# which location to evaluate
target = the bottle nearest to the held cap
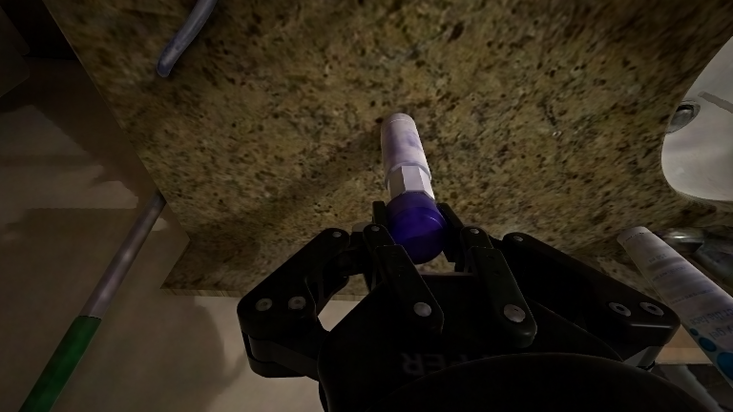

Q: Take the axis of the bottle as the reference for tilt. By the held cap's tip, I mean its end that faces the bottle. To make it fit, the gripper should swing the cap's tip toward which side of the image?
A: Right

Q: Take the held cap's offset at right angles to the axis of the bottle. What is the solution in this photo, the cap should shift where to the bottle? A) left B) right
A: B

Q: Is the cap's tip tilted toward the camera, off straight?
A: No.
